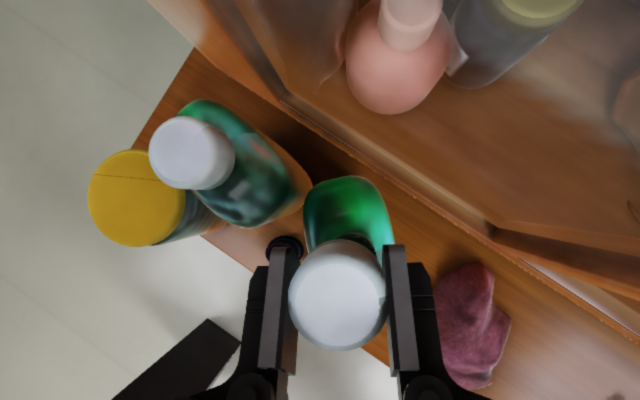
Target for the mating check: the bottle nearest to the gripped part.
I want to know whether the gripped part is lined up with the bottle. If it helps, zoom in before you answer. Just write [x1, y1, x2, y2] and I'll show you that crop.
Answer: [260, 230, 400, 370]
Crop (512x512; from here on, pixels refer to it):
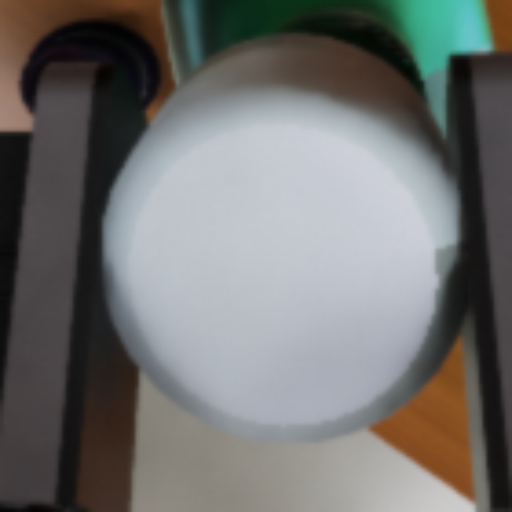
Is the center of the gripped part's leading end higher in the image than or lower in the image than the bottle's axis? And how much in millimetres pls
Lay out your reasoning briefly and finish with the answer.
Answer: Leading end at [295, 188], bottle at [333, 131]
Gap along the axis ≈ 17.4 mm
Pushed straight on, it lands at [300, 152]
Its miss has a component of 21.2 px down in the image
Scale that way ≈ 8.94 px/mm
Offset = 21.2 / 8.94 = 2.4 mm
Answer: Lower, 2.4 mm
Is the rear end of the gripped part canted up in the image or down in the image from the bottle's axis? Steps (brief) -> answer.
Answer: Leading end at [295, 188]
20 mm back along its center line: [283, 259]
If it were straight, that would be at [289, 244]
The difference has a component of 15.5 px down in the image
At about 11.92 px/mm, that's 15.5 / 11.92 = 1.3 mm
Its rear end leans asin(1.3 / 20) = 4° that way, so its leading end points up in the image
Answer: Down
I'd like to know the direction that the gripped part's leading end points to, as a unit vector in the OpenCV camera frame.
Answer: [0.11, -0.07, 0.99]
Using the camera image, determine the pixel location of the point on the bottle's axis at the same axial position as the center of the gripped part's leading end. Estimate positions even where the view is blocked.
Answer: [334, 165]
